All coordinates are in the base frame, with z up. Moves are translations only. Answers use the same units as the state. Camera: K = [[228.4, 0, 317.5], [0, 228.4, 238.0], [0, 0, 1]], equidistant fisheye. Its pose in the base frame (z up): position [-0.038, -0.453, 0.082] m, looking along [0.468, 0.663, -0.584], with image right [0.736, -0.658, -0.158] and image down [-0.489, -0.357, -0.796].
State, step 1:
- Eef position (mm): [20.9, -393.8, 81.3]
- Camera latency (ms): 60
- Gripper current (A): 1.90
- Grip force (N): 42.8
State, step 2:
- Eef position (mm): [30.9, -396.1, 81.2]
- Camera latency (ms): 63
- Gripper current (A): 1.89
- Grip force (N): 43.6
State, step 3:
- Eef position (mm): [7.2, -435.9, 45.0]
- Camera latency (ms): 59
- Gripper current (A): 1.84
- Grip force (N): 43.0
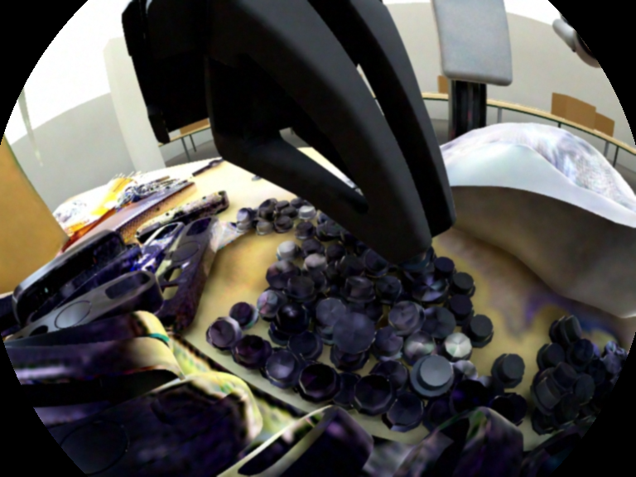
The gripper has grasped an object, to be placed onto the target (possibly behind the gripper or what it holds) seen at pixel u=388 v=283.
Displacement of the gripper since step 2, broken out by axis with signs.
[-23.7, -39.8, -36.2]
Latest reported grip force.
43.0 N
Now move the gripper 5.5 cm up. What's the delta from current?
[0.0, 0.0, 55.0]
